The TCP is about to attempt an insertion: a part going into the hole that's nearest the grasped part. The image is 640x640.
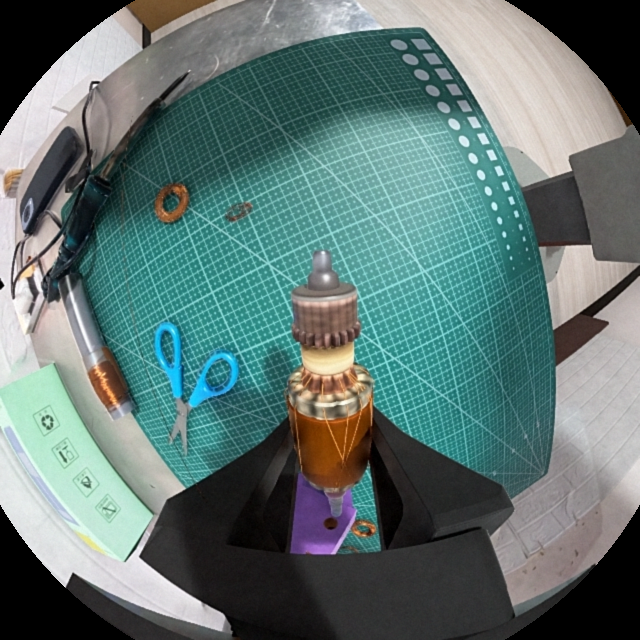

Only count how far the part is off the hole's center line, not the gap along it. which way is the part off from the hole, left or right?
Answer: right
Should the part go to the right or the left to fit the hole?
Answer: It should go to the left.
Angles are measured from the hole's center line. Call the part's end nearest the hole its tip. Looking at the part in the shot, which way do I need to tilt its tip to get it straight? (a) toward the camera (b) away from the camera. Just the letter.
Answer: b
